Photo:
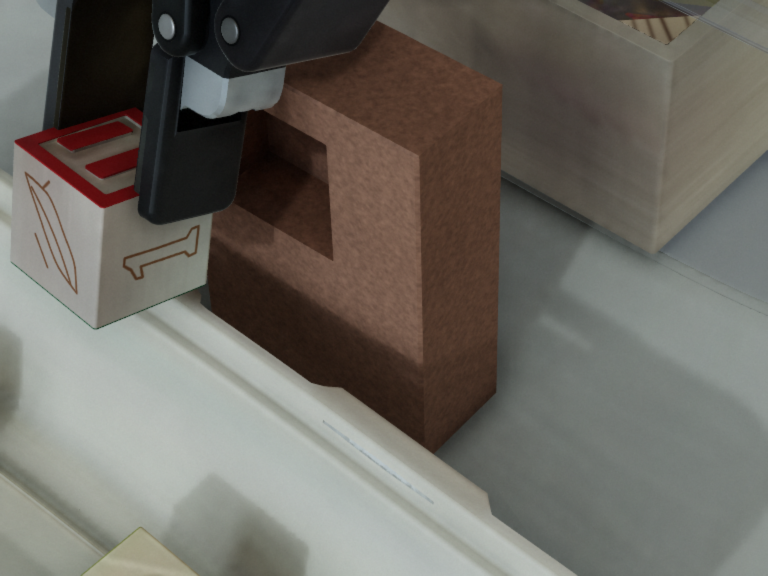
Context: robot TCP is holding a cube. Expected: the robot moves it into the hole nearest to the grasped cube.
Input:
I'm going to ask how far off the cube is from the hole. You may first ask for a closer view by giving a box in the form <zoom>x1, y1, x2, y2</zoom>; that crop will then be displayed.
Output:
<zoom>0, 0, 450, 450</zoom>
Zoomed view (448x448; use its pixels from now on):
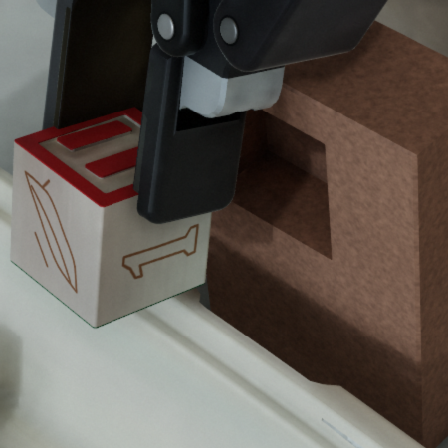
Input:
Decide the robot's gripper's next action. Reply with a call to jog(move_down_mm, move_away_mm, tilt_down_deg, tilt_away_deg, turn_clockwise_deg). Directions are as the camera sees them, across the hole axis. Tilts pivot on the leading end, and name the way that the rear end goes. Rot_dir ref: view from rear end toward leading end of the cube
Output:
jog(9.7, -0.9, 15, 7, 2)
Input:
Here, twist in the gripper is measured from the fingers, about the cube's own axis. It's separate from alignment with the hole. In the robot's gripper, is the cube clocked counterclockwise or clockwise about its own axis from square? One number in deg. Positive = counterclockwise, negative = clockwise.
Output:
-2
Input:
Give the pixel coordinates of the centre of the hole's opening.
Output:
(268, 169)
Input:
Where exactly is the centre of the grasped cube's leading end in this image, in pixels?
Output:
(167, 192)
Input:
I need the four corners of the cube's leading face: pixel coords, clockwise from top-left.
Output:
(128, 101), (218, 164), (206, 283), (120, 218)
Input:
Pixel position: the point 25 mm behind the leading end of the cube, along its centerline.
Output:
(72, 227)
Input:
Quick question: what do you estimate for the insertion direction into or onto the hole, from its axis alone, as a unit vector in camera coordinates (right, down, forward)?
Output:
[0.64, -0.57, 0.52]
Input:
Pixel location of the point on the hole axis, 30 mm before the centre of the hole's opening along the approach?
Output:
(173, 246)
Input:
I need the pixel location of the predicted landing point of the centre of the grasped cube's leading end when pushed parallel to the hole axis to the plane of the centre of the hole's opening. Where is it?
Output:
(238, 136)
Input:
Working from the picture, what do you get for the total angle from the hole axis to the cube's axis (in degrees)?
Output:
17 degrees
